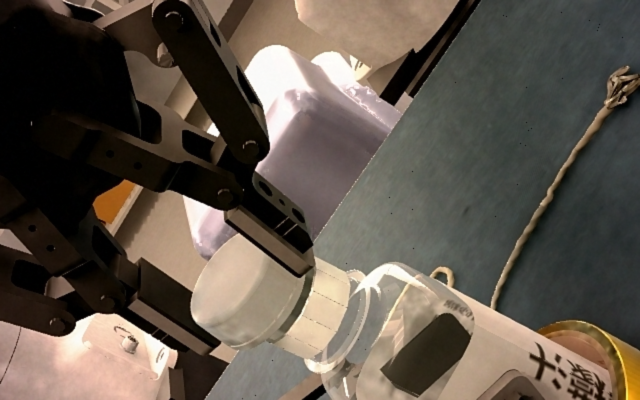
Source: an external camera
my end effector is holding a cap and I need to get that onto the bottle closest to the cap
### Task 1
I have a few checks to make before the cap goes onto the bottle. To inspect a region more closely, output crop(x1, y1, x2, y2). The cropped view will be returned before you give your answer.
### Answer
crop(190, 200, 380, 390)
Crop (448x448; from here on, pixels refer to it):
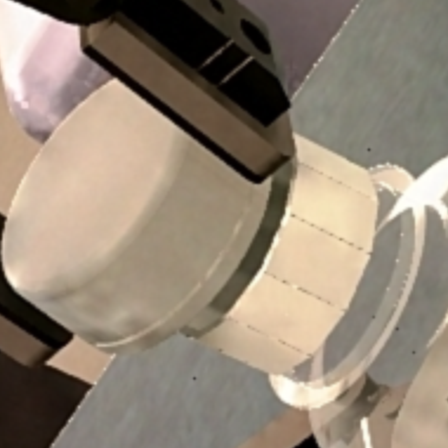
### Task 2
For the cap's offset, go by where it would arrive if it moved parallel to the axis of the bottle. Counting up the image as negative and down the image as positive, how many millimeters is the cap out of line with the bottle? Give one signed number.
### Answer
+4.6 mm
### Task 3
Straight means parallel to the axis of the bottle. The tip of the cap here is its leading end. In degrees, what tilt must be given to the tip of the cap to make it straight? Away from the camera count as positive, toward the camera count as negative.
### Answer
-7°
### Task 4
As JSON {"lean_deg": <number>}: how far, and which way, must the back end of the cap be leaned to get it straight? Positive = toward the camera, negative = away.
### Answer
{"lean_deg": -7}
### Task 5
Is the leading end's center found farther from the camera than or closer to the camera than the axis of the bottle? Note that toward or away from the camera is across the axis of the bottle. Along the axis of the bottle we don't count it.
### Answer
farther
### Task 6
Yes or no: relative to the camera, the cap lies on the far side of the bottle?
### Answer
Yes
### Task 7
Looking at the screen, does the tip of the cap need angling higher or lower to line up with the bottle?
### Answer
Higher
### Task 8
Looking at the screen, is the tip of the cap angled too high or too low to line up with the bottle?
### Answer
Too low
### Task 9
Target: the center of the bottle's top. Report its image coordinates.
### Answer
x=231, y=231
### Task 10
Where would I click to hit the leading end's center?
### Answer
x=175, y=238
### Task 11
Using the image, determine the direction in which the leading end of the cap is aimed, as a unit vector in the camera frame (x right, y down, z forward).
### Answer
[0.68, 0.56, 0.47]
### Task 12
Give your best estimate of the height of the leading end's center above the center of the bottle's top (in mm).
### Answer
5.9
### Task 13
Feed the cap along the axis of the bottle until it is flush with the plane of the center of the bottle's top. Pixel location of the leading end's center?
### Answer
x=208, y=253
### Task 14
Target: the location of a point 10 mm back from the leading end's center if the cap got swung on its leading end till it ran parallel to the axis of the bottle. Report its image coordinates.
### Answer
x=119, y=211
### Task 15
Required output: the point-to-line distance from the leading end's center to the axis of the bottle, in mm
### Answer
6.3
